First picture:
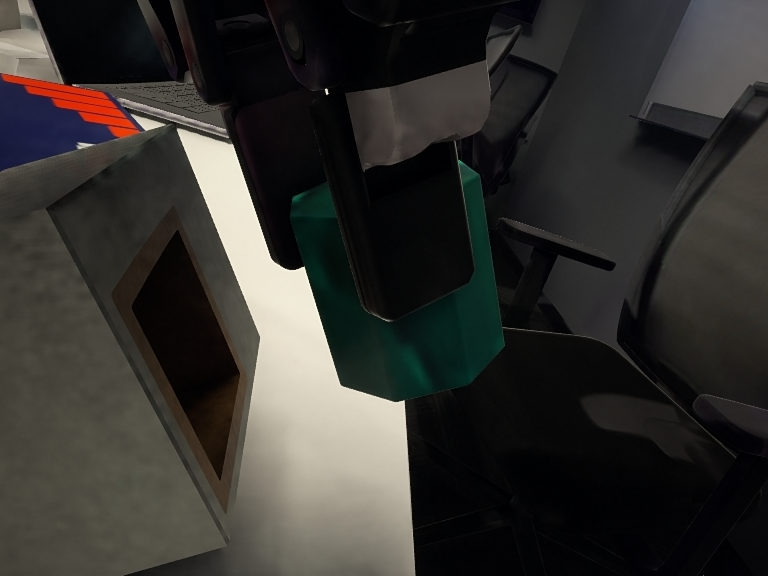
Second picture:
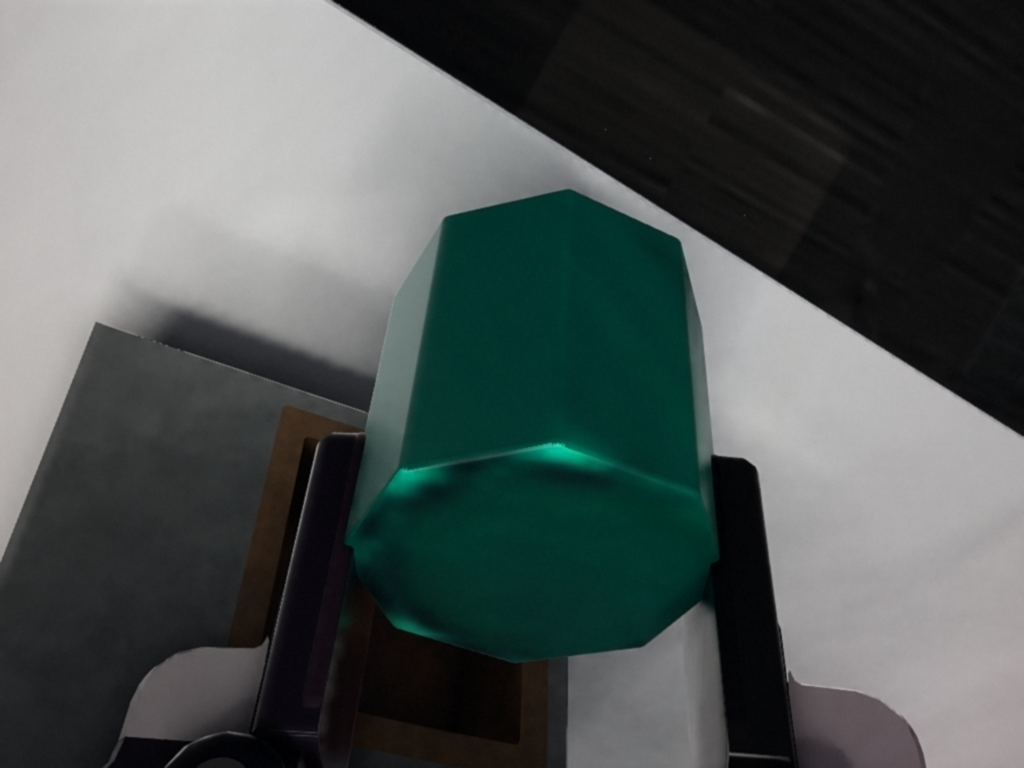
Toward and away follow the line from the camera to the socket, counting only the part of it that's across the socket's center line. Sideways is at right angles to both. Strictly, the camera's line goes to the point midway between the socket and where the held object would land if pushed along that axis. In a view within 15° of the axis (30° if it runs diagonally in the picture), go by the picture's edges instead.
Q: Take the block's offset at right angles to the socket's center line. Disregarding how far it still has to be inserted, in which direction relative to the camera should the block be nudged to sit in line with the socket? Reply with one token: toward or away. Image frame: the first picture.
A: toward
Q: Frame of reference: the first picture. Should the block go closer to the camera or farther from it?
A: Closer
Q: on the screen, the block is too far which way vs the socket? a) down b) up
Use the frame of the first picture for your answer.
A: b
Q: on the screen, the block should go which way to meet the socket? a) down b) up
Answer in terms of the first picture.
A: a
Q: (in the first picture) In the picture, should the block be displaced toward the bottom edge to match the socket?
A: Yes
